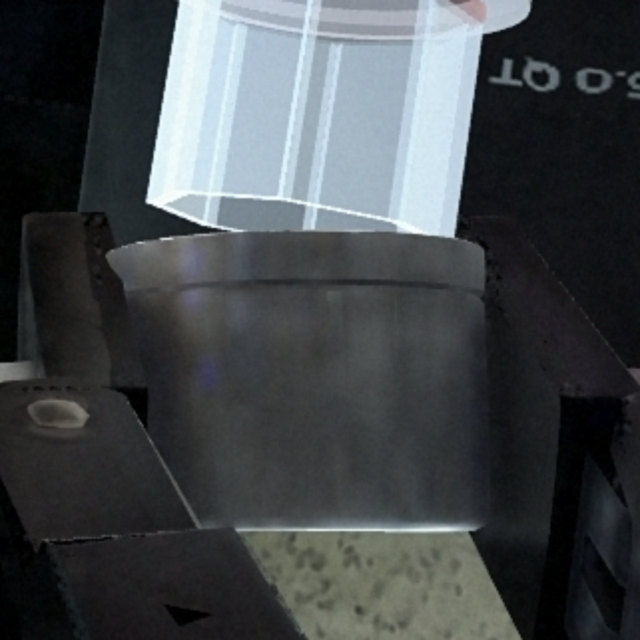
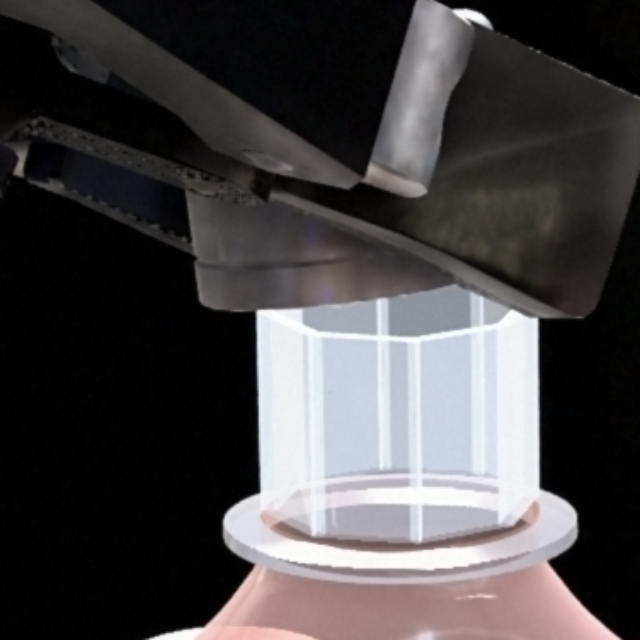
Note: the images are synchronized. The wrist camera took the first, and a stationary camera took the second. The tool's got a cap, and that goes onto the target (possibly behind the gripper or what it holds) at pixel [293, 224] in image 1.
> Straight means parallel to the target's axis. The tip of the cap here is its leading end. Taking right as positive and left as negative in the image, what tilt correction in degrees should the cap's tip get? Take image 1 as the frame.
10°
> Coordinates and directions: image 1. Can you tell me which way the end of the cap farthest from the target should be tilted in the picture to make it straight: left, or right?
Left
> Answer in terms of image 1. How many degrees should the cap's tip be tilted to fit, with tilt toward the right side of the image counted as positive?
10°
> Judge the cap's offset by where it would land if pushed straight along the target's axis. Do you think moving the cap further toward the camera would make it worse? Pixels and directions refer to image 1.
Yes
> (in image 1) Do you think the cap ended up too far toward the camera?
Yes
